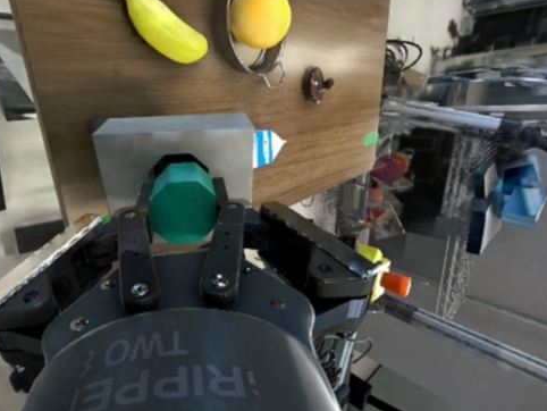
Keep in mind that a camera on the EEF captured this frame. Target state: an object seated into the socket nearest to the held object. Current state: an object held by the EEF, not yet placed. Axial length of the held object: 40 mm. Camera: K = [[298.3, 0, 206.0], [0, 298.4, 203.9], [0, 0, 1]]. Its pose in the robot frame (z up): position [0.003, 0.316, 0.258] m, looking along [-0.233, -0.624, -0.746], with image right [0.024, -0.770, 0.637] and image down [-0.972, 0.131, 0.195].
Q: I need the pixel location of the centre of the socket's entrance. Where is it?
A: [179, 181]
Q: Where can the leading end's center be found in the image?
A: [184, 189]
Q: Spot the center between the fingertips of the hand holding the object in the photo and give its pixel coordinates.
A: [183, 193]
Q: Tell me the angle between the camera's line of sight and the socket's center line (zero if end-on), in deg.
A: 25 degrees
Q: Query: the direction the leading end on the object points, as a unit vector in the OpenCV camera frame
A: [-0.06, -0.39, 0.92]
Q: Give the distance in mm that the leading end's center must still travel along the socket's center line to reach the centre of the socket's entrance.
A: 3.8 mm
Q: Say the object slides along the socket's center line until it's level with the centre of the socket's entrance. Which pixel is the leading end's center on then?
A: [184, 187]
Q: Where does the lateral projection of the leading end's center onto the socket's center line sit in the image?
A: [179, 184]
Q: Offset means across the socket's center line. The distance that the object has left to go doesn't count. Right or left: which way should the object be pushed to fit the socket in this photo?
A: It should be pushed to the left.
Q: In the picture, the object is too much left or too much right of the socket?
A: Too much right
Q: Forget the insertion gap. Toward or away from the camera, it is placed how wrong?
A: Too far away from the camera
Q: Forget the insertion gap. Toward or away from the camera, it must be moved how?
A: Toward the camera
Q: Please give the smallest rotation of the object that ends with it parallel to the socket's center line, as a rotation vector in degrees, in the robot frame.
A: [-1, -5, 3]
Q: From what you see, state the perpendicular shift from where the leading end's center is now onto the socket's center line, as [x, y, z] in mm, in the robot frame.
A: [3.7, 3.2, -1.1]
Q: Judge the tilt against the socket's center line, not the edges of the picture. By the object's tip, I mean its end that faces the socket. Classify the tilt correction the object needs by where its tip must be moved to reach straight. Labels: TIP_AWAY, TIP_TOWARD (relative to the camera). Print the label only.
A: TIP_TOWARD
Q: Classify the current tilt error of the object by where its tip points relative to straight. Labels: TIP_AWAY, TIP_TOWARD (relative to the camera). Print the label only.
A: TIP_AWAY
